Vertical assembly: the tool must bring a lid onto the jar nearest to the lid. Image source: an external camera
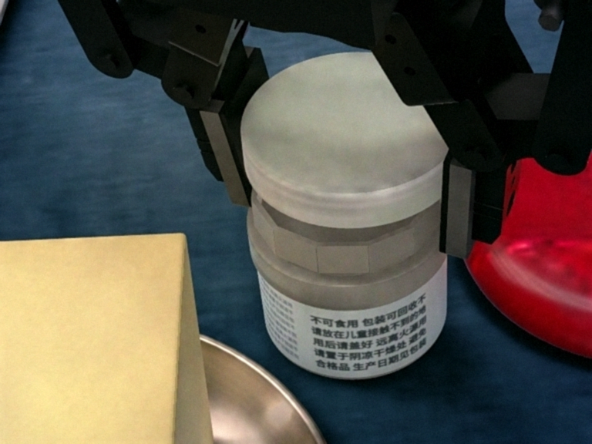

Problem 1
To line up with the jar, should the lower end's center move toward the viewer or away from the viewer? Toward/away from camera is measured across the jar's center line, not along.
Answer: Toward
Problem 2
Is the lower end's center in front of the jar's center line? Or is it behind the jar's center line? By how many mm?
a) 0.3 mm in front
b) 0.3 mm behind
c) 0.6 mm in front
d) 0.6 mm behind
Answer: d
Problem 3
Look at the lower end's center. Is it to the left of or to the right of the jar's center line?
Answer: Right
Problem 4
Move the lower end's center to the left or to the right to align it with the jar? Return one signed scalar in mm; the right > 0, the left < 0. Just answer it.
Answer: -2.4
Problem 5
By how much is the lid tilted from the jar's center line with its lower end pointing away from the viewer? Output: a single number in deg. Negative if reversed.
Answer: 0
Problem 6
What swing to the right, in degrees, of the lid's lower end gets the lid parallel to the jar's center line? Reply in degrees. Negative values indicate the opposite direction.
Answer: 1
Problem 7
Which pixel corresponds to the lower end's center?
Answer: (354, 153)
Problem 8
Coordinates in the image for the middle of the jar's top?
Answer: (346, 180)
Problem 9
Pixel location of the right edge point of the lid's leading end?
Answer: (464, 146)
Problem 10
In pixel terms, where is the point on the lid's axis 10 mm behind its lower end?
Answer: (352, 121)
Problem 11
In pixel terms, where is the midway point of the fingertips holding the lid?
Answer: (361, 196)
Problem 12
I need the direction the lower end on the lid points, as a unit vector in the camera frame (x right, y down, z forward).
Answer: [0.06, 0.73, 0.68]
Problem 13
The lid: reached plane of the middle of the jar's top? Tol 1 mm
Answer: No
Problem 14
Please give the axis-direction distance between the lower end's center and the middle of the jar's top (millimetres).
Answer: 7.9 mm
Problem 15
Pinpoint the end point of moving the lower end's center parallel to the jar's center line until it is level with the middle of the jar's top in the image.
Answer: (355, 178)
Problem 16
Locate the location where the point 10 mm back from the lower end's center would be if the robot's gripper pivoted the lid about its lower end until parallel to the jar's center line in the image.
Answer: (351, 121)
